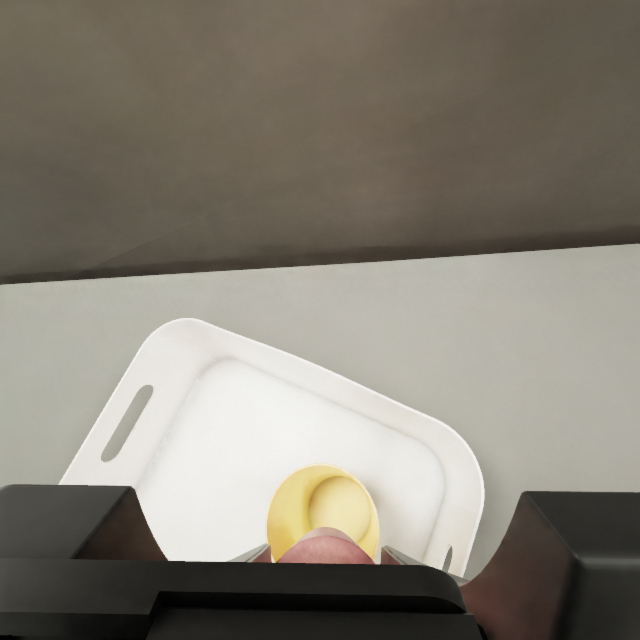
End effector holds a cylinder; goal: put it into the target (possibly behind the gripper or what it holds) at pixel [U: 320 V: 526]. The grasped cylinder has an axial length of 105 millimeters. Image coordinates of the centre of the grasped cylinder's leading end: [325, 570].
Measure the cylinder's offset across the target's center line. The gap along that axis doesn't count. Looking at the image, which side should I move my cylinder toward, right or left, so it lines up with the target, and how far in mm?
Left, 8 mm
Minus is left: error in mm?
8 mm
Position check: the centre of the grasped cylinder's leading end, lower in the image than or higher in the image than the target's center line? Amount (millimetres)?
19 mm lower
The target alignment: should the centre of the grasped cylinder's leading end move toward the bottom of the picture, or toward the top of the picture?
Up
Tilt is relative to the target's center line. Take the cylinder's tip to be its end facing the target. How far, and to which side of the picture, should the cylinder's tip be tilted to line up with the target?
11° to the right
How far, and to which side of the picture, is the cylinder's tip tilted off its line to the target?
11° to the left
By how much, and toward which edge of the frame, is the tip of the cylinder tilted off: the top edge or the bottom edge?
8° toward the bottom edge
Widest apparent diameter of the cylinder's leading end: 93 px
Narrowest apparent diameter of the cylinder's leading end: 76 px
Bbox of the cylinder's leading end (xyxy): [288, 526, 364, 619]
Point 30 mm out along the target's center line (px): [308, 535]
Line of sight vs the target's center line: 15°
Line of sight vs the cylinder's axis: 7°
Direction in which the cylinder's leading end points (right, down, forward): [0.02, 0.48, 0.88]
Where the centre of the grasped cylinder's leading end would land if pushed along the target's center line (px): [331, 562]
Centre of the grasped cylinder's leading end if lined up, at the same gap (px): [313, 531]
